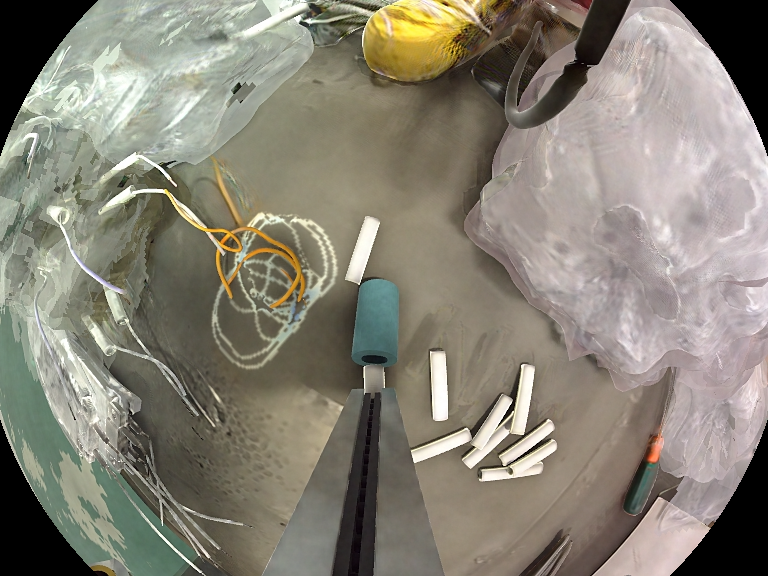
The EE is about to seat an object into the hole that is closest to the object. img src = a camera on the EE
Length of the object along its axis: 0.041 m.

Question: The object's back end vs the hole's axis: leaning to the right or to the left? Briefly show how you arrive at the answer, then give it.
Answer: Leading end at [373, 366]
10 mm back along its center line: [374, 391]
If it were straight, that would be at [372, 390]
The difference has a component of 2.6 px to the right
At about 2.68 px/mm, that's 2.6 / 2.68 = 1.0 mm
Its back end leans asin(1.0 / 10) = 6° that way, so its leading end points to the left
Answer: Right

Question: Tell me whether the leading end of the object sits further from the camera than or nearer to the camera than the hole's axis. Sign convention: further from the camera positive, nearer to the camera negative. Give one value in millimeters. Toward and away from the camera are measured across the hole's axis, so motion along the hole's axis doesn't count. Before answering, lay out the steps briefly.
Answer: Leading end at [373, 366], hole at [374, 359]
Gap along the axis ≈ 3.5 mm
Pushed straight in, it lands at [374, 358]
Its miss has a component of 1.5 px nearer to the camera
Scale that way ≈ 0.98 px/mm
Offset = 1.5 / 0.98 = 1.5 mm
Answer: -1.5
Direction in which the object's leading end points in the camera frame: [-0.05, -0.85, 0.52]
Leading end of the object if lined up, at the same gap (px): [373, 367]
